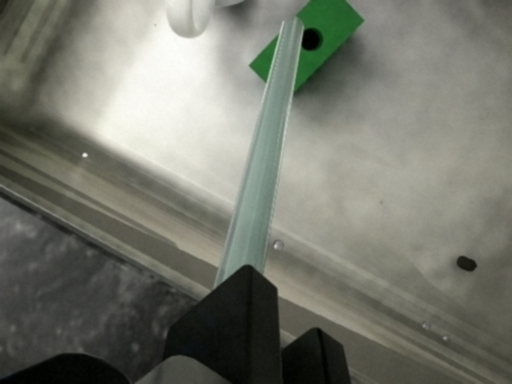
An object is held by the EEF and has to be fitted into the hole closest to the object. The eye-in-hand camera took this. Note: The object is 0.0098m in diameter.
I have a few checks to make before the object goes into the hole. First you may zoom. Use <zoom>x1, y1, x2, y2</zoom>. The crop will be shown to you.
<zoom>220, 0, 340, 120</zoom>
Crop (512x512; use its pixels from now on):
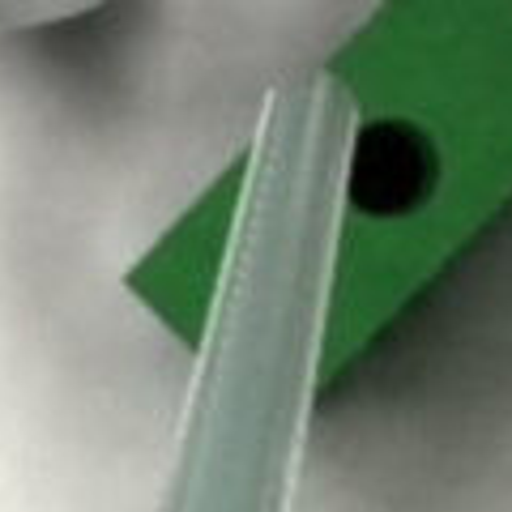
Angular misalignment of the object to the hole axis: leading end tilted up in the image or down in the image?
Up
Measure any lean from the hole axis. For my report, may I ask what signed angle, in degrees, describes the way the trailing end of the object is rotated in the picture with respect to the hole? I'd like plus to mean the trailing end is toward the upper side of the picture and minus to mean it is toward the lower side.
-19°
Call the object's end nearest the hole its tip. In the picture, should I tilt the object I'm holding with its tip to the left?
Yes
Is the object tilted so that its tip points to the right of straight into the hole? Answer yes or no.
yes
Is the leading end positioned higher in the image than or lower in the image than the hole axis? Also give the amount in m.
0.0055 m higher
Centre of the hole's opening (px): (390, 169)
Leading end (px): (310, 114)
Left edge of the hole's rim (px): (341, 169)
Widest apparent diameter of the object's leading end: 93 px
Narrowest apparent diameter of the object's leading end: 91 px
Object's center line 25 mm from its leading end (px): (293, 195)
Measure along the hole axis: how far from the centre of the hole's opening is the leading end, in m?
Unclear from nearly end-on: roughly 0.0000 to 0.0250 m. A side view would help.
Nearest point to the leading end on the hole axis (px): (396, 168)
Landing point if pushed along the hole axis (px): (310, 119)
